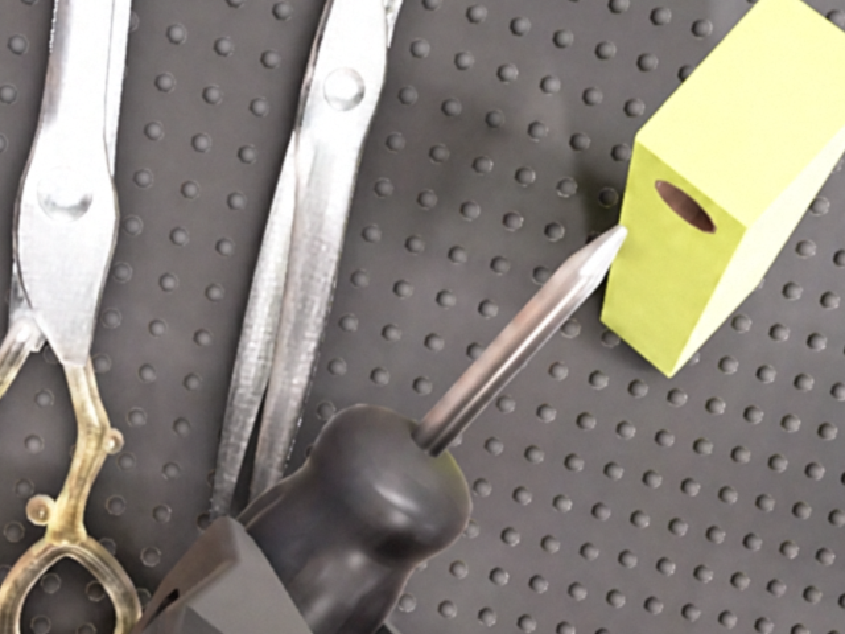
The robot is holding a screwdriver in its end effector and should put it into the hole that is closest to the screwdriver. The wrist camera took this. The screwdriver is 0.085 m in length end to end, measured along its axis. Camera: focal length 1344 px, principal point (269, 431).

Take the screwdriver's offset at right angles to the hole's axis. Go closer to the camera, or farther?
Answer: Closer.
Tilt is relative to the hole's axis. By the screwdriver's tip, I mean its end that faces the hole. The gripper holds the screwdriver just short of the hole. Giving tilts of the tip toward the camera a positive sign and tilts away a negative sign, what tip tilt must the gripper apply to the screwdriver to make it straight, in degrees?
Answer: -20°
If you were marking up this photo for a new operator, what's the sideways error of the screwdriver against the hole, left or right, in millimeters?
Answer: Left, 3.7 mm
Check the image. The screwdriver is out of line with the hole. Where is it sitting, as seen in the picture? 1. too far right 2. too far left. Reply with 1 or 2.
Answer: 2
